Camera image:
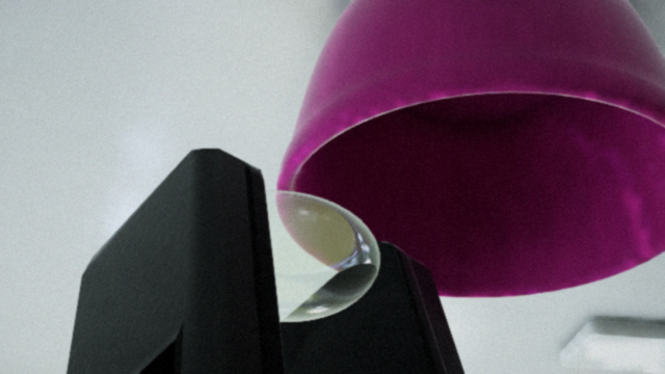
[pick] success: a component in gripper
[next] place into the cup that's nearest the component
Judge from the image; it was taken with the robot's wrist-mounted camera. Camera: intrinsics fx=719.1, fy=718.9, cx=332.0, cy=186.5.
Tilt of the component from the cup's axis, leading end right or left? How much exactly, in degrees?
left, 1 degree

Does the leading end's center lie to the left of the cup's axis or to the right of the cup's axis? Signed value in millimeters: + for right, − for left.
-23.5

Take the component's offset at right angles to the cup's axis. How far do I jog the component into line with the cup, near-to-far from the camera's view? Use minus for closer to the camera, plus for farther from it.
+24.1 mm

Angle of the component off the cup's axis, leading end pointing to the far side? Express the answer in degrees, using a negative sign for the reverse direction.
6

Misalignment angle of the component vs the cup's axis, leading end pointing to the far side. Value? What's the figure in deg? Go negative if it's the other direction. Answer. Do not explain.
6

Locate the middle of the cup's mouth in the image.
(485, 217)

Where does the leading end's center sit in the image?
(284, 235)

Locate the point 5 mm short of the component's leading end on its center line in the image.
(280, 278)

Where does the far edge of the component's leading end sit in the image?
(294, 282)

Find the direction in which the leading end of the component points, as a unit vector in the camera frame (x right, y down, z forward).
[0.04, -0.79, 0.61]

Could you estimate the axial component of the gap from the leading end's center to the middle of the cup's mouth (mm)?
15.5 mm

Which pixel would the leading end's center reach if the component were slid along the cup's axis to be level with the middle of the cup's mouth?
(296, 113)

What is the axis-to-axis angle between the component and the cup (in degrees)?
6 degrees
